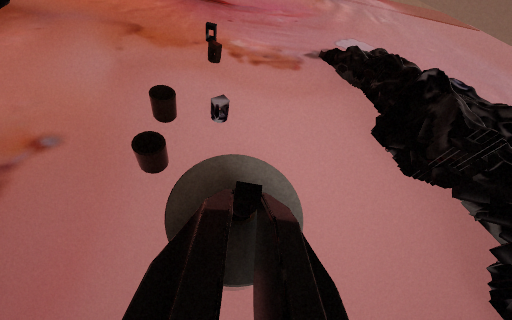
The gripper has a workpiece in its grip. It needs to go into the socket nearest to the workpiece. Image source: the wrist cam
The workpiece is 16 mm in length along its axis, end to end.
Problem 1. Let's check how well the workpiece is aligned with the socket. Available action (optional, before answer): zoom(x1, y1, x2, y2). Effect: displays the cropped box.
zoom(180, 170, 280, 270)
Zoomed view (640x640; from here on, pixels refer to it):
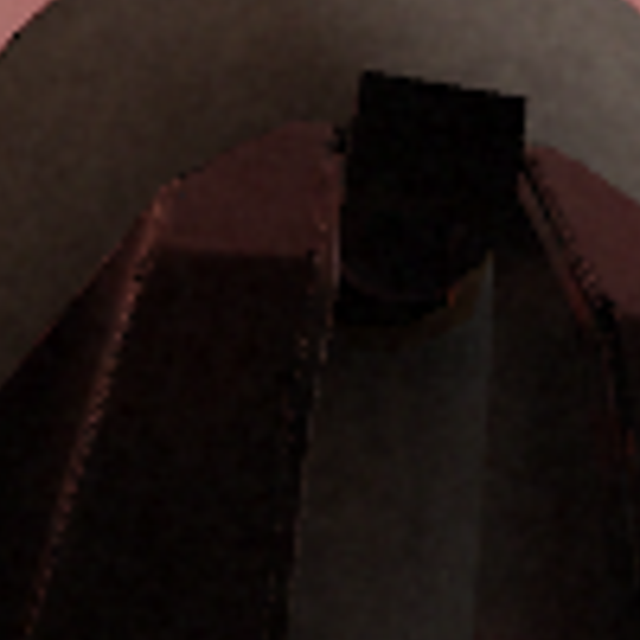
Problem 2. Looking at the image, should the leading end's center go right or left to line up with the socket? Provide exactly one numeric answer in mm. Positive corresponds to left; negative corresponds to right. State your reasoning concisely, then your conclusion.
Leading end at (403, 220), socket at (373, 234)
Gap along the axis ≈ 3.3 mm
Pushed straight in, it lands at (397, 240)
Its miss has a component of 24.4 px right
Scale that way ≈ 14.16 px/mm
Offset = 24.4 / 14.16 = 1.7 mm
=> 1.7
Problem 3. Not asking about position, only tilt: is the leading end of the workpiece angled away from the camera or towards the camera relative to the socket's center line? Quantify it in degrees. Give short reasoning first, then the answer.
If it were straight, the workpiece would be seen about 26° from end-on
It's seen about 18° from end-on
Its tail end leans 26 - 18 = 8° towards the camera, so its leading end points away from the camera
=> 8° away
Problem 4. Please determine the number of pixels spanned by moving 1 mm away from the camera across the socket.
13.2
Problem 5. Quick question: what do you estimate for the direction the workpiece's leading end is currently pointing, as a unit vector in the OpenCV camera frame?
[-0.18, 0.49, 0.86]
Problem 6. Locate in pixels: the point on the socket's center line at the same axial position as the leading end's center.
(379, 213)
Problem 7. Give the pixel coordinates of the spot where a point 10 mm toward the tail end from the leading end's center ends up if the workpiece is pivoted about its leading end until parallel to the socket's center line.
(424, 151)
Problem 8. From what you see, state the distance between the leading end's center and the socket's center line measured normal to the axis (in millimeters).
1.7
